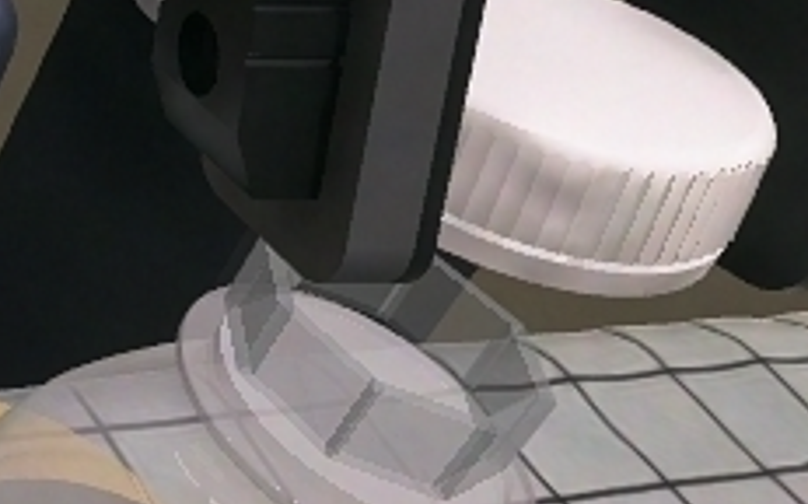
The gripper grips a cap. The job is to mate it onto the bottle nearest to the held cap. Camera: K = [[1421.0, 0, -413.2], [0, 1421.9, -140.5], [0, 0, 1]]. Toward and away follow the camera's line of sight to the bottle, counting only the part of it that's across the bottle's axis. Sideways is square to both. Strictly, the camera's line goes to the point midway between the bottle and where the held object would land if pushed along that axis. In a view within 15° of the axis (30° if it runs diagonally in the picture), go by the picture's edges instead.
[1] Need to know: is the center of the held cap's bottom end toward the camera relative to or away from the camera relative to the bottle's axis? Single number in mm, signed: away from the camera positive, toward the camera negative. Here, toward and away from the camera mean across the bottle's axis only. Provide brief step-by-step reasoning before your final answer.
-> Leading end at (497, 172), bottle at (403, 315)
Gap along the axis ≈ 15.9 mm
Pushed straight on, it lands at (402, 309)
Its miss has a component of 3.8 px away from the camera
Scale that way ≈ 6.0 px/mm
Offset = 3.8 / 6.0 = 0.6 mm
So: 0.6
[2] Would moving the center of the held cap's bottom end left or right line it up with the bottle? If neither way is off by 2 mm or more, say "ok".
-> ok
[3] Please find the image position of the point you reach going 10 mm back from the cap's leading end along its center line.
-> (541, 68)
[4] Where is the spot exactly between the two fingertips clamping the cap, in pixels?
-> (528, 157)
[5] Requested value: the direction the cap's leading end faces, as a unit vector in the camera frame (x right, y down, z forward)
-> [-0.07, 0.90, 0.43]
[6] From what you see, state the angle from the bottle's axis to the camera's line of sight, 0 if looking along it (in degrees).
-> 59 deg
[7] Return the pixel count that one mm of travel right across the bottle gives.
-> 13.9
